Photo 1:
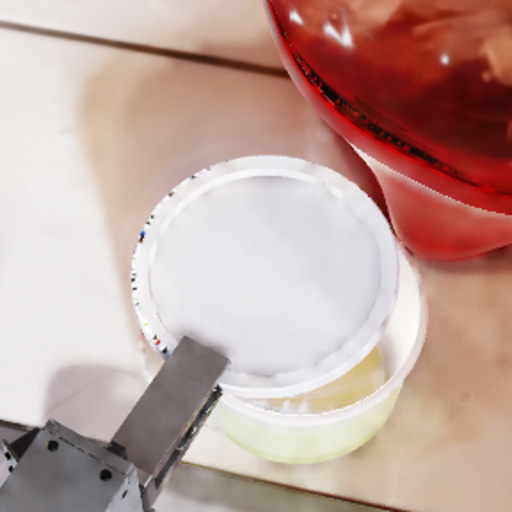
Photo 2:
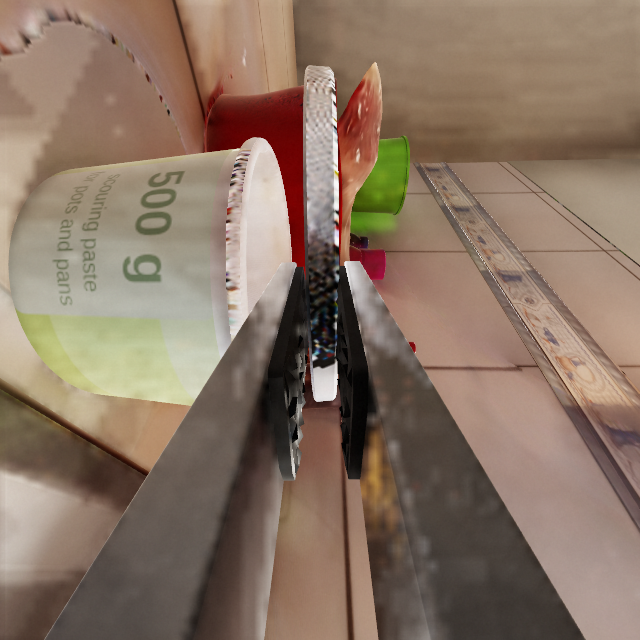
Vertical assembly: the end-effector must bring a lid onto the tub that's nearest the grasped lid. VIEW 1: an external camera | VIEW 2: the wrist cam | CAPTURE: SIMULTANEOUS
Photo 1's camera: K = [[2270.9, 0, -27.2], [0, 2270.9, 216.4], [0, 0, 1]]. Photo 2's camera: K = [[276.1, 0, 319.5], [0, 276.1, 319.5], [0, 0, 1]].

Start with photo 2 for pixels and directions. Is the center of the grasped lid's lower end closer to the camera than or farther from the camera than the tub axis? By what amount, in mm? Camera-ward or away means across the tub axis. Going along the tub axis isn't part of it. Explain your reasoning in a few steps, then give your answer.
Photo 2: leading end at (314, 255), tub at (279, 288)
Photo 1: leading end at (264, 277), tub at (297, 306)
Let g be the gap along the axis, d the offset away from photo 2's camera, and s the offset downward in photo 2
s ≈ -15.3 mm
In photo 2 it looks 15.7 mm out along the axis: 0.99 g + 0.16 d + 0.01 s = 15.7
In photo 1 it looks -15.2 mm across the axis (right is positive): 0.76 d + 0.65 s = -15.2
Solving: g = 17.1 mm, d = -6.9 mm
Final answer: closer, 6.9 mm

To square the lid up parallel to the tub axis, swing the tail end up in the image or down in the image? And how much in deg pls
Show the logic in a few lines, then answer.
Leading end at (314, 255)
10 mm back along its center line: (336, 255)
If it were straight, that would be at (336, 255)
The difference has a component of 0.2 px up in the image
At about 2.28 px/mm, that's 0.2 / 2.28 = 0.1 mm
Its tail end leans asin(0.1 / 10) = 1° that way, so its leading end points down in the image
Final answer: down, 1°
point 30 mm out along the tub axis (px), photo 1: (297, 277)
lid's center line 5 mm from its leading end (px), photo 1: (264, 272)
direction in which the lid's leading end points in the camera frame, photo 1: [0.13, 0.49, 0.86]
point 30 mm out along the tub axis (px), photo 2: (341, 288)
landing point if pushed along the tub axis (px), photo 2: (276, 255)
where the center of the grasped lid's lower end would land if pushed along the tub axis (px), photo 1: (265, 293)

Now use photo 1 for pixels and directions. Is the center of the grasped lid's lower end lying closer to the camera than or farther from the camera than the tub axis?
farther

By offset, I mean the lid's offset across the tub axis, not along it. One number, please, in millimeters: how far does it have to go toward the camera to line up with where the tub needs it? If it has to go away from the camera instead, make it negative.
+7.2 mm

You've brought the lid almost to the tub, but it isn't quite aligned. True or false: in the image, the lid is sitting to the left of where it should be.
True

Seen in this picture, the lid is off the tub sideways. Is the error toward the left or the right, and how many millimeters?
Toward the left, 15.1 mm
